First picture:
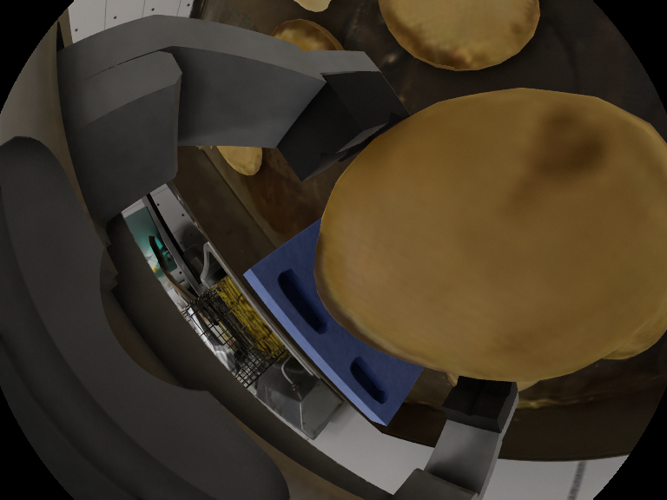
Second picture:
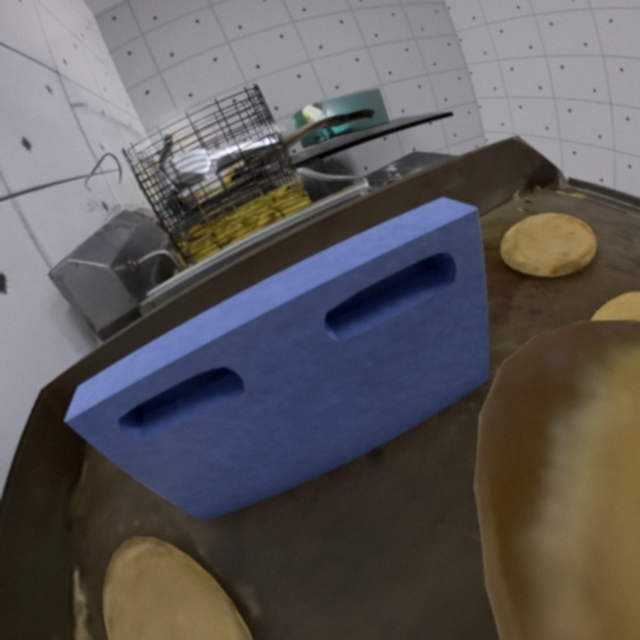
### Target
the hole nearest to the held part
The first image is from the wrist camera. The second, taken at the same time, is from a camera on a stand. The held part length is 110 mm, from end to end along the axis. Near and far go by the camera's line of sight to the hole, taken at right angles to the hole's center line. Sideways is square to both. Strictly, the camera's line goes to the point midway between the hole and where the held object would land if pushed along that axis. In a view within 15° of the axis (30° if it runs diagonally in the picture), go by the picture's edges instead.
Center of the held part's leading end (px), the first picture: (334, 309)
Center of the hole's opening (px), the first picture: (304, 302)
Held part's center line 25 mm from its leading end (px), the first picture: (370, 304)
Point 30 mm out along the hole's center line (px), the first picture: (331, 297)
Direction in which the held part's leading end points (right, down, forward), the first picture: [-0.46, 0.28, 0.85]
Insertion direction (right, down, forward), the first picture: [-0.53, 0.27, 0.80]
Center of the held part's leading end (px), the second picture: (517, 356)
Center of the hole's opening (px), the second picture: (395, 294)
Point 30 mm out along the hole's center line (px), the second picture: (458, 351)
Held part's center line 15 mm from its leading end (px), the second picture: (587, 406)
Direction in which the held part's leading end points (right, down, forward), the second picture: [-0.32, -0.40, 0.86]
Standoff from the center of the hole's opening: 4.77 cm
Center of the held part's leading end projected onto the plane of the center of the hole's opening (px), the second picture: (386, 258)
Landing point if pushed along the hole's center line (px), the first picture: (290, 315)
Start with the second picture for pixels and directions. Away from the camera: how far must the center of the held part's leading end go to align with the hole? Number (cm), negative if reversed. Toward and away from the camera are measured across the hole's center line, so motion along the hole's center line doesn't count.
1.01
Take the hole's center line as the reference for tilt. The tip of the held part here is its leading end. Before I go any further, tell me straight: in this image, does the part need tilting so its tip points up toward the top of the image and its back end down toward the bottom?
Yes
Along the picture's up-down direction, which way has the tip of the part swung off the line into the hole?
Downward
